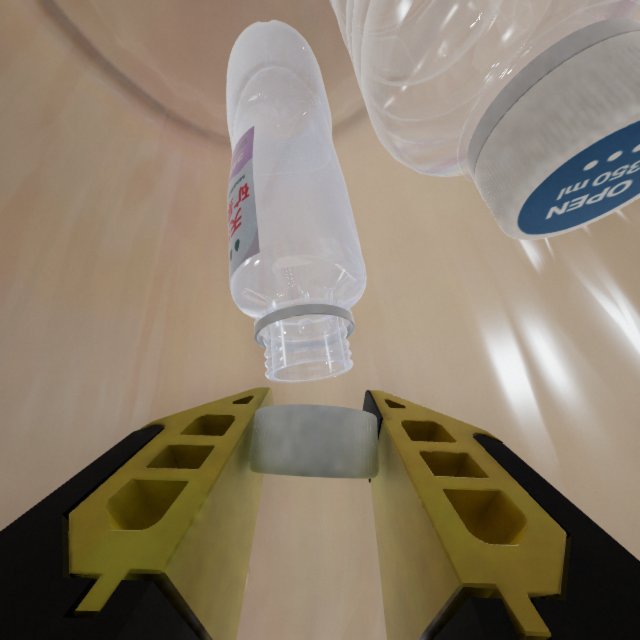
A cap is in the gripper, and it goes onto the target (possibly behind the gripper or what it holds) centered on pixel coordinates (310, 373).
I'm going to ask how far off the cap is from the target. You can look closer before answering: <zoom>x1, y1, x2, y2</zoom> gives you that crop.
<zoom>180, 320, 400, 540</zoom>
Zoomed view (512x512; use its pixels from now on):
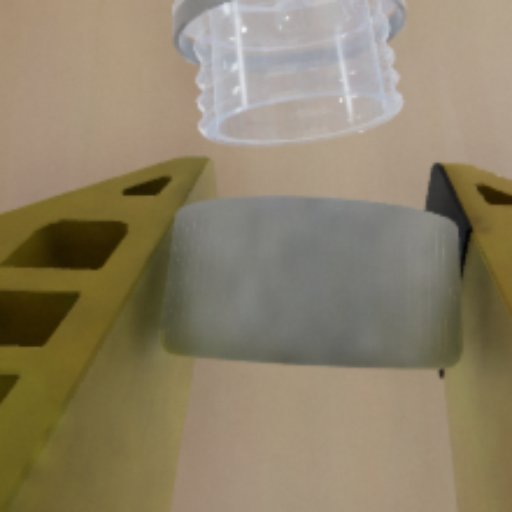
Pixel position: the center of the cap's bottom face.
(316, 224)
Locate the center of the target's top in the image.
(302, 123)
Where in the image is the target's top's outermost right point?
(404, 110)
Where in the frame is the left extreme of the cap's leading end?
(179, 218)
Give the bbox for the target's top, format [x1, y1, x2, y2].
[198, 92, 404, 147]
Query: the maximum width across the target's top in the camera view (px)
207 px
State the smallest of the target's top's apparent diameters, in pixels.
47 px
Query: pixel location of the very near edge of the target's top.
(299, 96)
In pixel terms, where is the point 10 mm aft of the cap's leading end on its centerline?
(312, 313)
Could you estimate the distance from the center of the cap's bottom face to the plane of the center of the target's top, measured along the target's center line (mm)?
13.7 mm
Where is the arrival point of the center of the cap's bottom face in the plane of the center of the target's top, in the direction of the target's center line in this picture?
(303, 117)
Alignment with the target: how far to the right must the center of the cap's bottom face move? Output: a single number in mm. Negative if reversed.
-0.2
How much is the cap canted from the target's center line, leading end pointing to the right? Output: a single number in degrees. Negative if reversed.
10
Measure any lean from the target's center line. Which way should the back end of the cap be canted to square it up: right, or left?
It should be canted right.
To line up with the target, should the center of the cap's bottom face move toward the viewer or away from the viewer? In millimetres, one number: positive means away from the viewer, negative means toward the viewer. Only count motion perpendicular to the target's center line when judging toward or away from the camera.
3.6
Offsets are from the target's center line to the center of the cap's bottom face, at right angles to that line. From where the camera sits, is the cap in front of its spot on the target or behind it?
in front
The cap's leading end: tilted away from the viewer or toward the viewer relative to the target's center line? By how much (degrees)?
Away, 5°
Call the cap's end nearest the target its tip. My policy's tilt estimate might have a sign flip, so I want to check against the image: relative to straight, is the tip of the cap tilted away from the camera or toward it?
The tip is tilted away from the camera.
